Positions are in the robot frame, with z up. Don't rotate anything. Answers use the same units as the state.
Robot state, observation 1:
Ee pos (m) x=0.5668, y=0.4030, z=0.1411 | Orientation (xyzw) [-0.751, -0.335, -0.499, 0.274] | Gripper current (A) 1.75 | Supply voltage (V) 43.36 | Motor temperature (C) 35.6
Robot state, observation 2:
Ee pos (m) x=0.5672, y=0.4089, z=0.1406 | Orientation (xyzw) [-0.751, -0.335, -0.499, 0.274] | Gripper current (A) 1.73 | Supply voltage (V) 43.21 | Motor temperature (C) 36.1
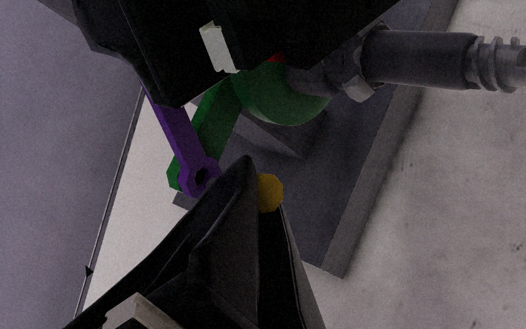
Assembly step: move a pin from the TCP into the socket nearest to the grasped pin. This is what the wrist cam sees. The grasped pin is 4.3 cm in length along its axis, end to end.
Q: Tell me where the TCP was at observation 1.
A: x=0.5668, y=0.4030, z=0.1411
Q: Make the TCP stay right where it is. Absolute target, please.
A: x=0.5672, y=0.4089, z=0.1406
